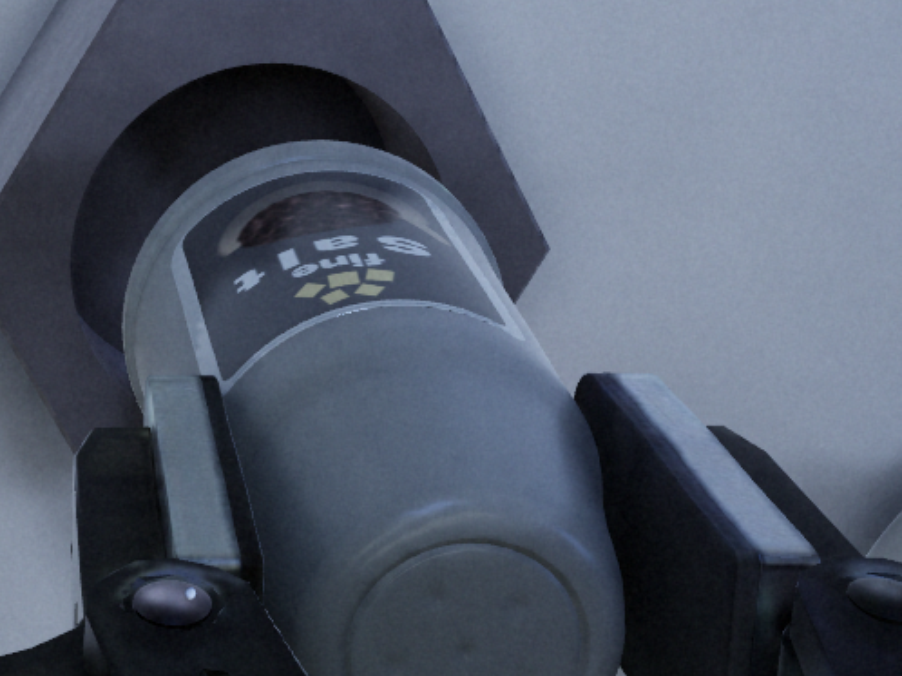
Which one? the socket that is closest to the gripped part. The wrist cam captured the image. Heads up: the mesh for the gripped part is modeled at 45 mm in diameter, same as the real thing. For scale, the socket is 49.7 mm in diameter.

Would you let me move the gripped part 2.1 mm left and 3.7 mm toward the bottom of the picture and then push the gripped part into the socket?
No. That move goes the wrong way. Tilt the gripped part's tail end 6.4° right and 3.0° toward the top of the picture, pivoting on its leading end. Shift the gripped part 2.1 mm left and 3.7 mm toward the top of the picture. Then slide it straight in.
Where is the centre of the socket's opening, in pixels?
[263, 255]
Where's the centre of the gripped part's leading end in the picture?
[309, 317]
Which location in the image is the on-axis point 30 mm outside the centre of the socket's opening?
[334, 334]
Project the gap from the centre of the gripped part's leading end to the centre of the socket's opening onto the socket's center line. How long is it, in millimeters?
13.5 mm
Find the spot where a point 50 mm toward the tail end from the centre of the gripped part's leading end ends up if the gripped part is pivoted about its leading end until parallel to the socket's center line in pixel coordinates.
[463, 494]
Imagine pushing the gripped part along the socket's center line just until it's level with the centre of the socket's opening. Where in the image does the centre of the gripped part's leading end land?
[278, 283]
